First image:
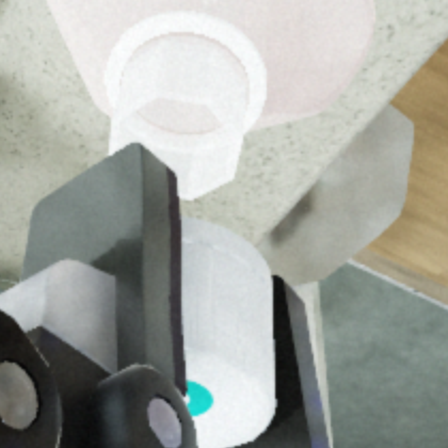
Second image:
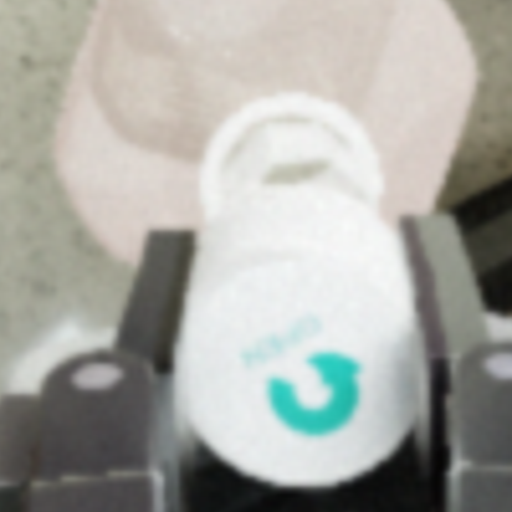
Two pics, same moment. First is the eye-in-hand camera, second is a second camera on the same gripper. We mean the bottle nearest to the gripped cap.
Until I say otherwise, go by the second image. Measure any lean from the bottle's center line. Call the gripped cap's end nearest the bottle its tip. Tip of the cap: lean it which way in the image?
Left
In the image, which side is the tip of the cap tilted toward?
Right
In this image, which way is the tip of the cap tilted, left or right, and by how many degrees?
Right, 5 degrees
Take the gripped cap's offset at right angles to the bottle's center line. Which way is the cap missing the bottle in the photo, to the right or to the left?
It's missing it to the left.
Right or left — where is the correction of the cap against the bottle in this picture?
Right
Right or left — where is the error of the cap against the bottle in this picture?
Left
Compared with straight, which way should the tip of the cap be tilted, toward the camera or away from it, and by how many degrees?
Toward the camera, 3°
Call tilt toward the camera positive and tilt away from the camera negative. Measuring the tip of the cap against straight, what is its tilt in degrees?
-3°
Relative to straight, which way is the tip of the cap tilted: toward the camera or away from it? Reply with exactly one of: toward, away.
away
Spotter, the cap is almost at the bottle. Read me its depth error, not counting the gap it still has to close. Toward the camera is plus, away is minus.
+1.7 mm
